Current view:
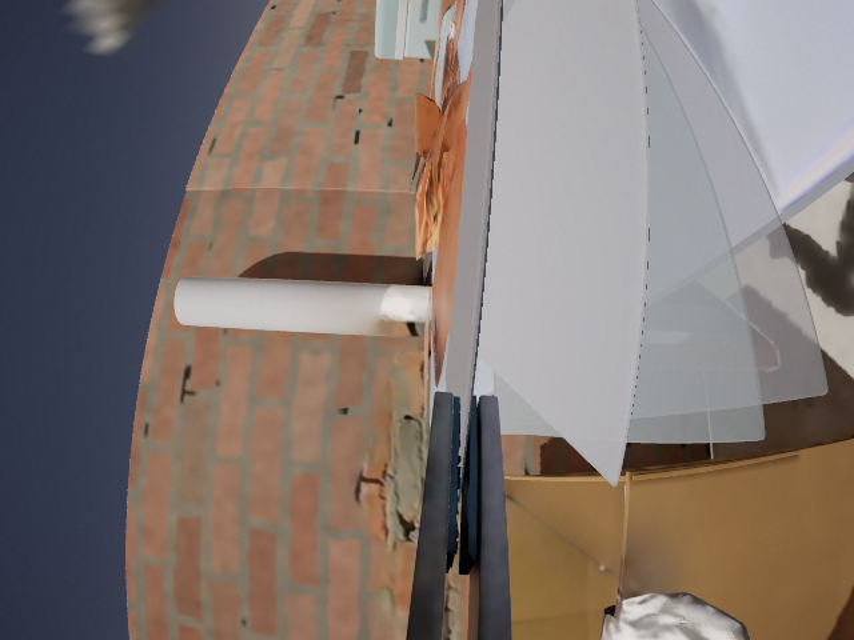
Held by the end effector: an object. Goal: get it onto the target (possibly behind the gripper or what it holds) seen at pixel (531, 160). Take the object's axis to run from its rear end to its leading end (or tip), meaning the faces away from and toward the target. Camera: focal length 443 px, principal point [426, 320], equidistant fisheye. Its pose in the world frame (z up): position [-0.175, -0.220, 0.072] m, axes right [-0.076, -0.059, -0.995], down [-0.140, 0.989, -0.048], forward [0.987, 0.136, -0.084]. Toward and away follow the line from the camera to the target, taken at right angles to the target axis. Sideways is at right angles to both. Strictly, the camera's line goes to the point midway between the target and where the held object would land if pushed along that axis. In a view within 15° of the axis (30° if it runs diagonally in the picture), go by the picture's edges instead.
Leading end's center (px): [476, 160]
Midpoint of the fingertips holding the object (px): [463, 413]
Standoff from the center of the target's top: 26.1 mm
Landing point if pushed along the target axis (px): [531, 166]
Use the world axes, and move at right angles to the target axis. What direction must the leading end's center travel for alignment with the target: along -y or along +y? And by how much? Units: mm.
-y, 3.1 mm
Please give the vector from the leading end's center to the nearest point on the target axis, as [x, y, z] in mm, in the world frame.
[0.0, -3.1, 0.0]
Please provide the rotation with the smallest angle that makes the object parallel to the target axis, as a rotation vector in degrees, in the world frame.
[-2, -6, 0]
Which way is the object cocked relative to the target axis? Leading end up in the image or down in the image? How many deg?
0 deg
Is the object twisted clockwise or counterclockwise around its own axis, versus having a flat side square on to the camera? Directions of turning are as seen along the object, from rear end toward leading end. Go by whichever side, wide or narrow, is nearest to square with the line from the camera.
Counterclockwise
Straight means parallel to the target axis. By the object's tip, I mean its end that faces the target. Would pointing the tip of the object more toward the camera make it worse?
Yes
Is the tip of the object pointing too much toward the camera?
Yes
